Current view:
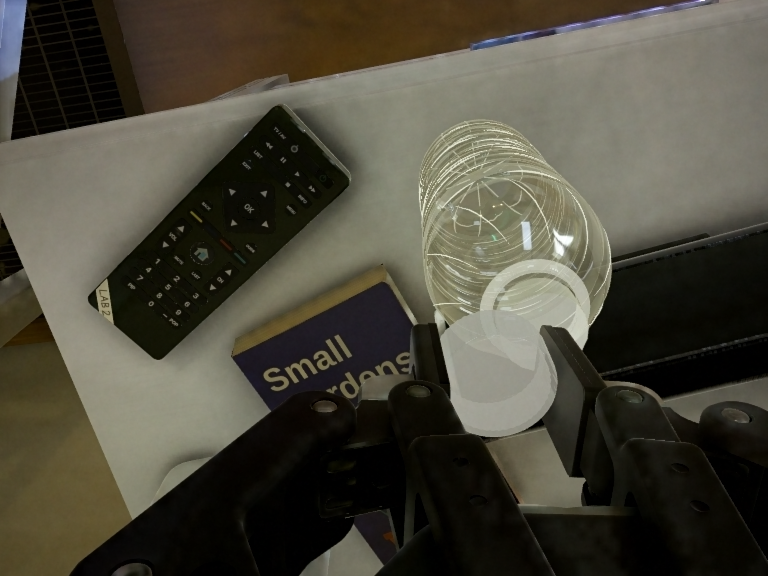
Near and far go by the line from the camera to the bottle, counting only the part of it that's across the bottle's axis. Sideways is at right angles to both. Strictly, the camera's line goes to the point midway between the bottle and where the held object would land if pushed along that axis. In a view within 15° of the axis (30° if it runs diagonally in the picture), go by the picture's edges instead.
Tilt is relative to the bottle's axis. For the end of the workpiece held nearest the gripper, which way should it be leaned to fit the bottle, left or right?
left

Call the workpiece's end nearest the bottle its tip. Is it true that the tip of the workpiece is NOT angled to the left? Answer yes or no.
no

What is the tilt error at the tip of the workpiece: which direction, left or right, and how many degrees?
Left, 1.7°

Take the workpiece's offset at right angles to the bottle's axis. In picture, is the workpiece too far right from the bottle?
No

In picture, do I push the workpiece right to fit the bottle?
Yes
